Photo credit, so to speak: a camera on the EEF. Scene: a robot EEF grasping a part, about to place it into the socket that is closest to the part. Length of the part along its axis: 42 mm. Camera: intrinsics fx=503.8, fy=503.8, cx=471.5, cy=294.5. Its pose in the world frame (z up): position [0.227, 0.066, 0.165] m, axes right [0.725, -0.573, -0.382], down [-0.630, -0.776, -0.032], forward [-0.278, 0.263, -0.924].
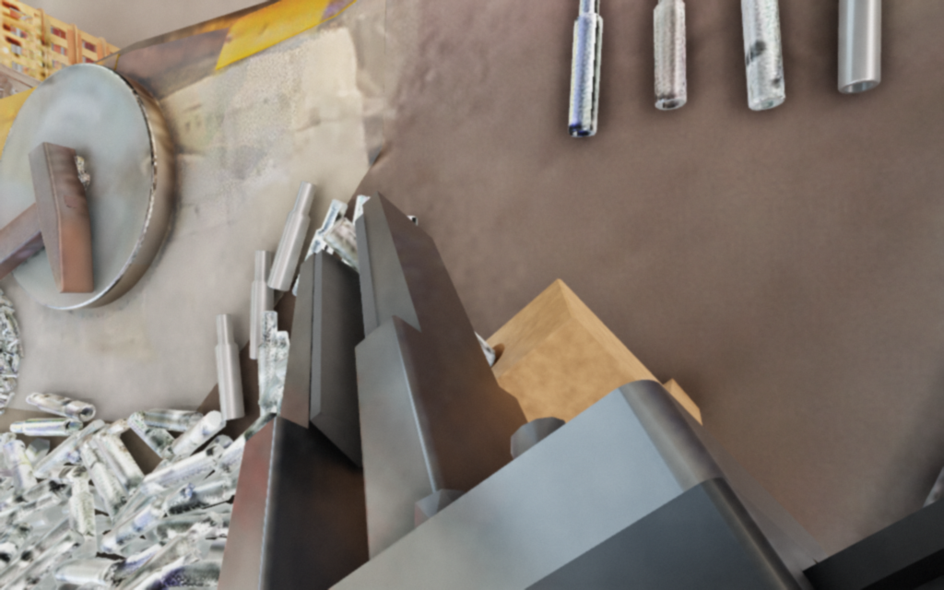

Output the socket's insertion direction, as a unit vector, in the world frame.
[0.02, -0.87, -0.49]
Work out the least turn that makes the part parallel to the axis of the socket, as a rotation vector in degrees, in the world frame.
[-5, -1, 2]
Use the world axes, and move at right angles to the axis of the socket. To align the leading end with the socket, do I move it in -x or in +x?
+x
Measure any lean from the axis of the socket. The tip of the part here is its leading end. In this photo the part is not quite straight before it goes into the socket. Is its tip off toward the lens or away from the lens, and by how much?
Away from the lens, 5.8°
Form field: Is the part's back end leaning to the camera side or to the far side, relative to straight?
The back end leans 5.8° to the camera side.
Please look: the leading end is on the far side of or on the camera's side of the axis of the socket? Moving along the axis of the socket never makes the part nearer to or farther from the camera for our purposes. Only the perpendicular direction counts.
Camera's side
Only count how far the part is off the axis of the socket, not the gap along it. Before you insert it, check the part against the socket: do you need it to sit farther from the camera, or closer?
Farther
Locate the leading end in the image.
[481, 366]
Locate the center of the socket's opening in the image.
[488, 360]
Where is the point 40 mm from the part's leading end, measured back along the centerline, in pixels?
[340, 234]
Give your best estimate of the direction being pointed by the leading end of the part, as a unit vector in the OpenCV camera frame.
[0.67, 0.67, 0.31]
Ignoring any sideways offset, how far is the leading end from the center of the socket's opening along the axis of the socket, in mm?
1.2 mm
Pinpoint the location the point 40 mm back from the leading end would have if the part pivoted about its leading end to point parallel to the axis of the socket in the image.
[340, 235]
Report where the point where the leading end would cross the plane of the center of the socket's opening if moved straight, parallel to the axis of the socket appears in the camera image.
[484, 370]
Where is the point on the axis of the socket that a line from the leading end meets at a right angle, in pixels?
[485, 356]
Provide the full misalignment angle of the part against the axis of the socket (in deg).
5.8°
